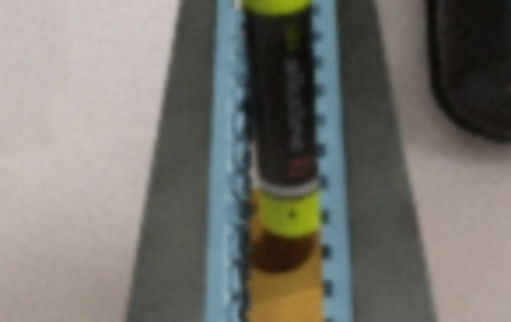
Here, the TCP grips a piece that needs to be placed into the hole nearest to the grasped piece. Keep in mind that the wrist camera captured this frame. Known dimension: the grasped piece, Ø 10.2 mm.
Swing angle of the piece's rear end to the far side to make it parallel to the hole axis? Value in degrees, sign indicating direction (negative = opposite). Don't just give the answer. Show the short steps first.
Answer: If it were straight, the piece would be seen about 38° from end-on
It's seen about 48° from end-on
Its rear end leans 48 - 38 = 10° to the far side, so its leading end points to the near side
Answer: -10
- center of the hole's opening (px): [275, 239]
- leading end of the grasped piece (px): [292, 221]
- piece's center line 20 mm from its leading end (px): [286, 121]
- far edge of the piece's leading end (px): [290, 201]
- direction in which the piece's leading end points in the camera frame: [0.09, 0.83, 0.56]
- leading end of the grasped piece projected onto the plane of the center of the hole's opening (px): [294, 238]
